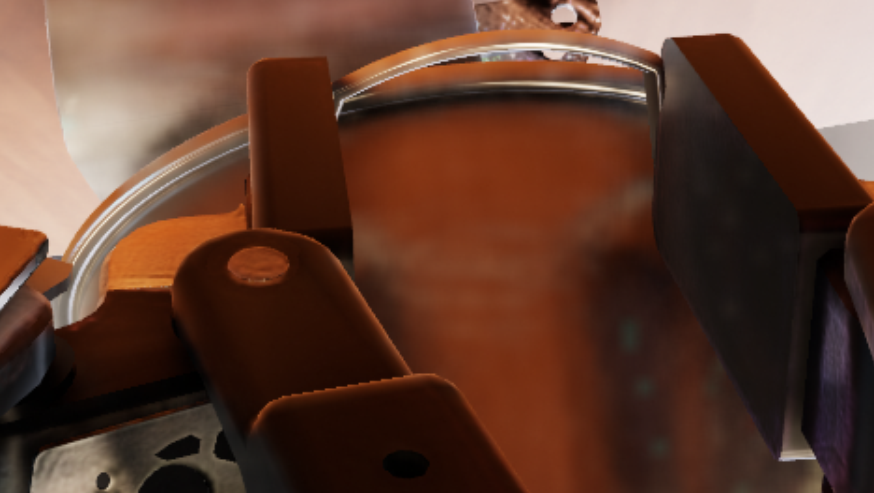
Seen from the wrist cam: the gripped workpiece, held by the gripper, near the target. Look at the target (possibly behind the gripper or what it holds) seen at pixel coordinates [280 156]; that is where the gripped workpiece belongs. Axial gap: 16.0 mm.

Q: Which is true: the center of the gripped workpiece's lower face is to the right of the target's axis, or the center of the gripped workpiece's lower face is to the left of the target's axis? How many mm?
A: Right, 16.4 mm
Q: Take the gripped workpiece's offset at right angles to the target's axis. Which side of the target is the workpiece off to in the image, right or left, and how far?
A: Right, 16.4 mm
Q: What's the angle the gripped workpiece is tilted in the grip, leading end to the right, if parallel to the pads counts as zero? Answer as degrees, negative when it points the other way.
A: -1
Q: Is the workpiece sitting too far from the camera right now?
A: Yes
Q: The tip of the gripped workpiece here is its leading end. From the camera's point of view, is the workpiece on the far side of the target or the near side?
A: The far side
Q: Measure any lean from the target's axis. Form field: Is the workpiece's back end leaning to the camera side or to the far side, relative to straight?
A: The back end leans 19° to the camera side.
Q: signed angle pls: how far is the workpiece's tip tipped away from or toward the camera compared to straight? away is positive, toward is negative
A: +19°
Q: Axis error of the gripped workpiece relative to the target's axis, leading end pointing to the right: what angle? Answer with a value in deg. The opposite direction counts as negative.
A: 2
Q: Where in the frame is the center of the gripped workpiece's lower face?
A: [440, 289]
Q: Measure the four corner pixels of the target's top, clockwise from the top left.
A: [62, 157], [488, 91], [473, 155], [101, 212]
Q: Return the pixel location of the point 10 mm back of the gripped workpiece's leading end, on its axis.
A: [452, 363]
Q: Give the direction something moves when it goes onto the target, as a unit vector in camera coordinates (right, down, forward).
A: [-0.13, -0.94, 0.32]
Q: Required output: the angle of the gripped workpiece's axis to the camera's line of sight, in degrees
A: 62°
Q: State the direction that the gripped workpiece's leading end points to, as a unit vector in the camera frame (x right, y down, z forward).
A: [-0.04, -0.80, 0.60]
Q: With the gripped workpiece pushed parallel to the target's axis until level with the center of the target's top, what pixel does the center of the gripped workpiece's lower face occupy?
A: [417, 164]
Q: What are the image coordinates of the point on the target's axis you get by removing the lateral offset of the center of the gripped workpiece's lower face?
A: [300, 289]
